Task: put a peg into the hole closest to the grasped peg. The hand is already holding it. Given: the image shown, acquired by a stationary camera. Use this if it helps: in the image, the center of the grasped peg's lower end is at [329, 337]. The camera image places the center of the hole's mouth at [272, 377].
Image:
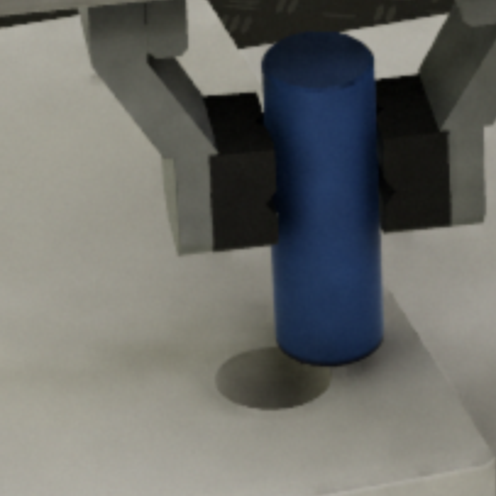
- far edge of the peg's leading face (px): [328, 305]
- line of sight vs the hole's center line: 58 degrees
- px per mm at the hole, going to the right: 6.9
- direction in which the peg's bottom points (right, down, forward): [0.08, 0.84, 0.53]
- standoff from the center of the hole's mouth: 2 mm
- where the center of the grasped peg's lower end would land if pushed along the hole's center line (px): [330, 346]
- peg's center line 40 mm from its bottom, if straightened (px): [323, 99]
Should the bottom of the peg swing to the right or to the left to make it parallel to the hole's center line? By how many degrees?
left, 1 degree
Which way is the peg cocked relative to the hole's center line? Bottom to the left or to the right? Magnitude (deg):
right, 1 degree
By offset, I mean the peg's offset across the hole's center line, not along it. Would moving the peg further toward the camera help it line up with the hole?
Yes
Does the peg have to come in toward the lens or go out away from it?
in
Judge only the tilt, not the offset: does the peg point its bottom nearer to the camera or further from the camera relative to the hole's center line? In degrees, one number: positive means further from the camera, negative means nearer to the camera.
4
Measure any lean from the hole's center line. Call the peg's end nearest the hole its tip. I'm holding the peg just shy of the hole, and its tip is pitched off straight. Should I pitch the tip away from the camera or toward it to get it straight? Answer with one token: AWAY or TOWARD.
TOWARD
